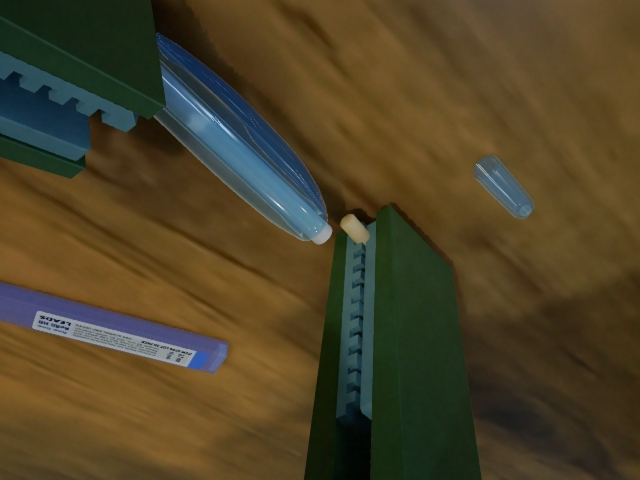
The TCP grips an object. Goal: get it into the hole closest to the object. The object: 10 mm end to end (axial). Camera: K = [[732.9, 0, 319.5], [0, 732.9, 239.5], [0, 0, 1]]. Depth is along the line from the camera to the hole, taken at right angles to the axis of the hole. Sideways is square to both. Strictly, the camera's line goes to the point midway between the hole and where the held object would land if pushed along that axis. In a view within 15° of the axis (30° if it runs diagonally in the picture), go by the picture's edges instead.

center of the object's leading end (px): [346, 219]
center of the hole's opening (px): [323, 235]
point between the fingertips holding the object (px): [394, 255]
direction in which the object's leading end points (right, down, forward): [-0.62, -0.65, -0.43]
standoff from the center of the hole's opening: 6 mm
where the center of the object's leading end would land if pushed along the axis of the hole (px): [328, 202]
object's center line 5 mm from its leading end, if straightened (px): [361, 233]
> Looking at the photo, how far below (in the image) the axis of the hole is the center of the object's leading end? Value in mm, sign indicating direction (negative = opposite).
-5
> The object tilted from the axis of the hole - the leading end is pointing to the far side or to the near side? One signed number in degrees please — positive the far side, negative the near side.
4
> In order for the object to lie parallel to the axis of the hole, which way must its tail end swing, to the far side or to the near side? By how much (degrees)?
4° to the far side
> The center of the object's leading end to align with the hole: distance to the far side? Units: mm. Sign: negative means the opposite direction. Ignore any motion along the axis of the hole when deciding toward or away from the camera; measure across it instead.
-8
